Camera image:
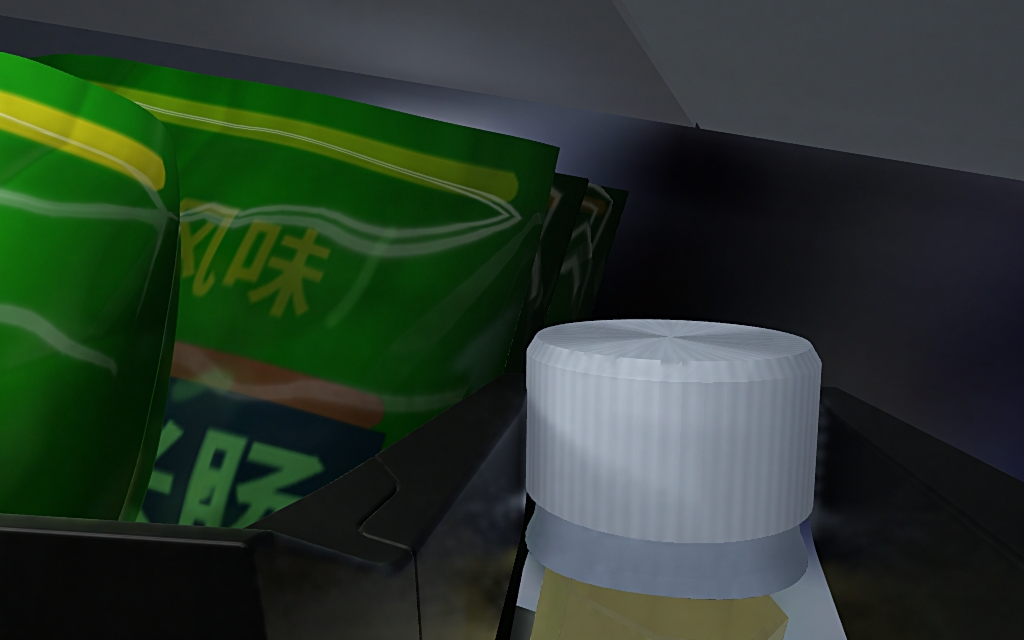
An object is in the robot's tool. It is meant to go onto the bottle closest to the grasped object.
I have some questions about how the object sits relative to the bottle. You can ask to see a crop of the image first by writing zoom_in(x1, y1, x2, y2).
zoom_in(390, 140, 890, 640)
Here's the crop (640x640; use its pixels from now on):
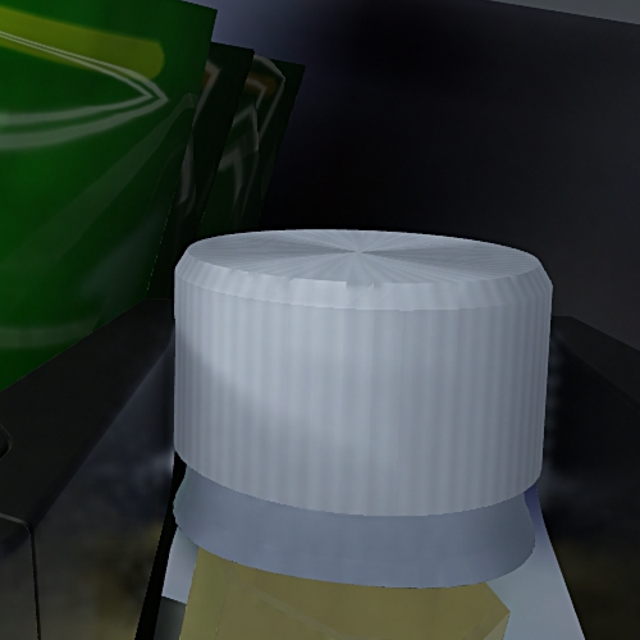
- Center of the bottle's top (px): (352, 564)
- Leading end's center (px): (349, 502)
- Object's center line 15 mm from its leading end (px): (354, 362)
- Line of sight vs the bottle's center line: 65.0 degrees
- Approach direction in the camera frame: [-0.19, 0.97, 0.17]
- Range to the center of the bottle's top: 11.0 cm
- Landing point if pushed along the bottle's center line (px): (337, 550)
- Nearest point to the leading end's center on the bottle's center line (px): (363, 515)

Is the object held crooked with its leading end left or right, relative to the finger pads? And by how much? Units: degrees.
0.7 degrees right

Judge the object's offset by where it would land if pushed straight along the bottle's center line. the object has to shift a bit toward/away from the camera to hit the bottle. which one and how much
toward, 2 mm

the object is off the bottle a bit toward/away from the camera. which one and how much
away, 2 mm

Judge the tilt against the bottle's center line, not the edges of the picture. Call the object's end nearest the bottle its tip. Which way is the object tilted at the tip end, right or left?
Right
